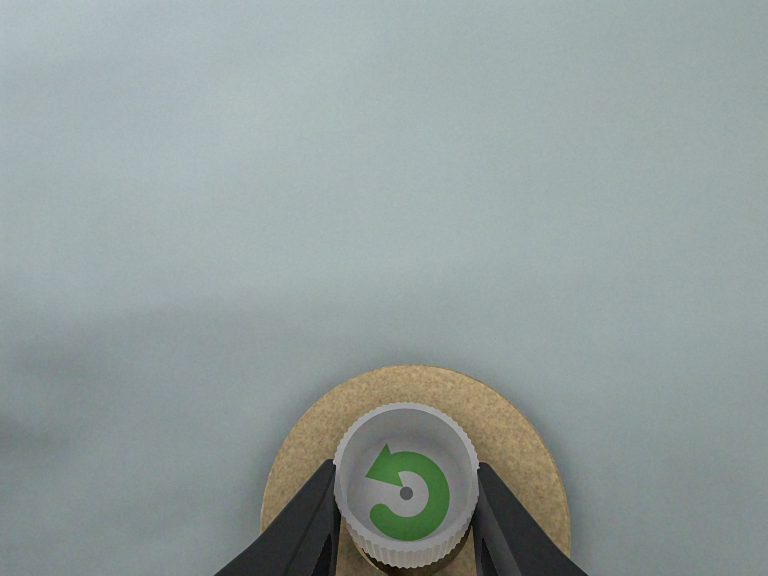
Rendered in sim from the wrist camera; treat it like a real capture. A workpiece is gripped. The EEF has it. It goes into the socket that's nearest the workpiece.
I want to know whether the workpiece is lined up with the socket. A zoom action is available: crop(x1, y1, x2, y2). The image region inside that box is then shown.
crop(260, 296, 540, 576)
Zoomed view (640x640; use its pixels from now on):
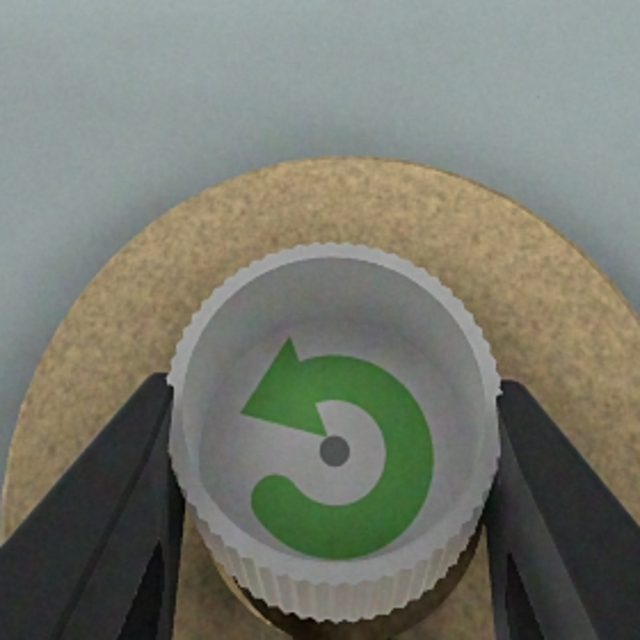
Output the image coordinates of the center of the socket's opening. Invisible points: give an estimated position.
[339, 475]
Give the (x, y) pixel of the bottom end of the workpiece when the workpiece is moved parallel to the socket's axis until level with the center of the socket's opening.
[341, 472]
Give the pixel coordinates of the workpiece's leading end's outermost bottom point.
[338, 625]
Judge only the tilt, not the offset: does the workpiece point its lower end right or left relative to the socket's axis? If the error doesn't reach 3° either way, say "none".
Left
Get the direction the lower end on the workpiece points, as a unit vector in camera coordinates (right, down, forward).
[0.04, 0.67, 0.74]
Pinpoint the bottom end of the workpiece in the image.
[334, 457]
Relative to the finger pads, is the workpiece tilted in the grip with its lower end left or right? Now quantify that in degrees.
0°
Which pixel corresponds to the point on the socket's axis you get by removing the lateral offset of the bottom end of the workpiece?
[331, 459]
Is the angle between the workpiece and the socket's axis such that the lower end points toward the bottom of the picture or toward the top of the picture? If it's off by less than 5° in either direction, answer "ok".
Down
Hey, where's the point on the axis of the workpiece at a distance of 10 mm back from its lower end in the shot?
[333, 422]
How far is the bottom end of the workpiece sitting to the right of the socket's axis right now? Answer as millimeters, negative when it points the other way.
0.3
